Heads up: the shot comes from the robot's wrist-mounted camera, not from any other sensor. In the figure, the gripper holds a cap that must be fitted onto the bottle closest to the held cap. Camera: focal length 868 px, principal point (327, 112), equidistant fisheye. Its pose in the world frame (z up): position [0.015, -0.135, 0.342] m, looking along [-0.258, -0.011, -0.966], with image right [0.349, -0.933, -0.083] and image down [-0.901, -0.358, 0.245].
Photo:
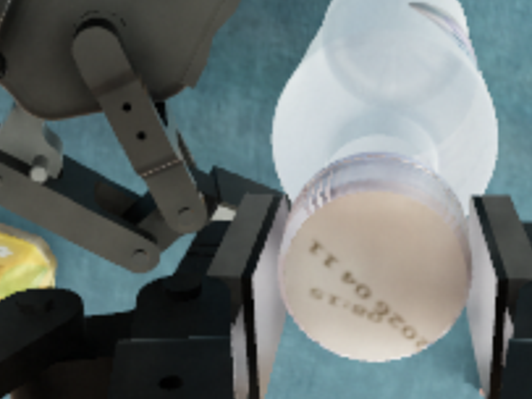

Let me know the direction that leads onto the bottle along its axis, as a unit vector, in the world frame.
[0.00, 0.00, -1.00]

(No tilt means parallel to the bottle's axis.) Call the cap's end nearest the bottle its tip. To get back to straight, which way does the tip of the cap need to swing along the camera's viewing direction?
Toward the camera

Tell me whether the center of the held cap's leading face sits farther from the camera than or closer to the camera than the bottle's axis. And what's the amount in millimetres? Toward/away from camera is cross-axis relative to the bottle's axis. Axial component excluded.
closer, 0.6 mm

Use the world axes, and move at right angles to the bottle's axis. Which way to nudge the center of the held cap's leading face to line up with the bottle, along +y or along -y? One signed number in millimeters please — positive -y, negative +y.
-0.1

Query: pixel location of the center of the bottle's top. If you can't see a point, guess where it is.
(379, 192)

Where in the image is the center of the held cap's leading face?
(377, 240)

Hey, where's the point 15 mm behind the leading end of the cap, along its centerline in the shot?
(376, 270)

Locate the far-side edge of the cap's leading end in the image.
(370, 323)

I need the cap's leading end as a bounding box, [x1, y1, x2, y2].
[286, 151, 467, 323]

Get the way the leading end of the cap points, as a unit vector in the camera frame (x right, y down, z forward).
[0.06, -0.18, 0.98]

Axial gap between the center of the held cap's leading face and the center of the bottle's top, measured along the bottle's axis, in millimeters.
27.5 mm

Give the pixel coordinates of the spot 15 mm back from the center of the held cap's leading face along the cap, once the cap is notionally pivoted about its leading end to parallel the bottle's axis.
(374, 275)

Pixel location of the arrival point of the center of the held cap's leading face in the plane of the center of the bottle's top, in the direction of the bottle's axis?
(380, 189)

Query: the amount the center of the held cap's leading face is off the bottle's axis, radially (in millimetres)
0.6 mm
